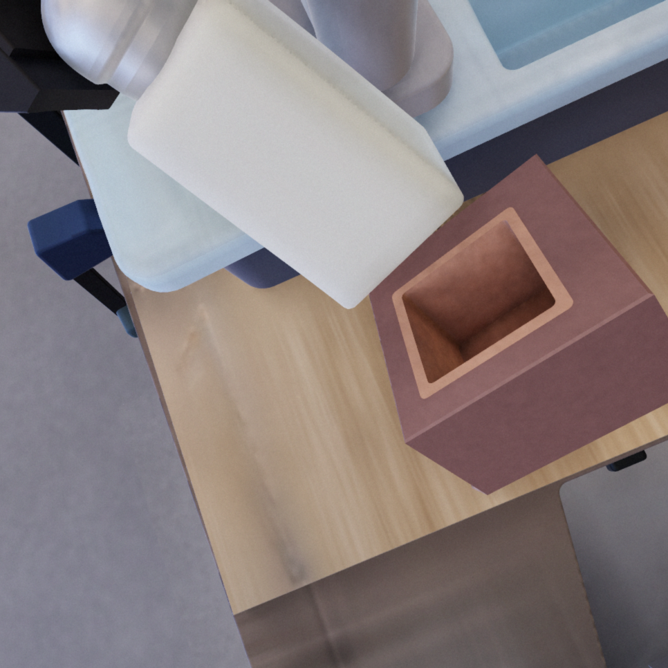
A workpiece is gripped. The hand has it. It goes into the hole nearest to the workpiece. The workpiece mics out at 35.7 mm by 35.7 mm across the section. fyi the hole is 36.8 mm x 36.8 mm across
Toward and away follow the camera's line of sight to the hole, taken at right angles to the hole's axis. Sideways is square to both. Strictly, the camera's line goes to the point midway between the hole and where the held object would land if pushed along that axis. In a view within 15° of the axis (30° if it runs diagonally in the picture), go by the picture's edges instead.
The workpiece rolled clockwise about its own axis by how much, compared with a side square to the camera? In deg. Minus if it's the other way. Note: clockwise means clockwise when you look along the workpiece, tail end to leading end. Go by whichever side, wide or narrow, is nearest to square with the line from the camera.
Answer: 16

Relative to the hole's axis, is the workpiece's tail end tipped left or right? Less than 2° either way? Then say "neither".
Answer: Left

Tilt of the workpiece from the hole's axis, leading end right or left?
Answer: Right

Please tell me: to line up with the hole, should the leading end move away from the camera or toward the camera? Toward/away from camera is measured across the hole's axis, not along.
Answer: Toward
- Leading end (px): (392,220)
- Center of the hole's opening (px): (468,298)
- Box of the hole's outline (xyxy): [400, 218, 558, 385]
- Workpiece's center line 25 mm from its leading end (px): (310,155)
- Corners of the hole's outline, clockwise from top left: (400,295), (505,218), (558,303), (428,385)
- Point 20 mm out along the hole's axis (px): (425,254)
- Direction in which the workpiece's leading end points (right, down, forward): [0.73, 0.41, 0.54]
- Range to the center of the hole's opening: 14.7 cm
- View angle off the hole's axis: 48°
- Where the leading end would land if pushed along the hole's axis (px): (461,290)
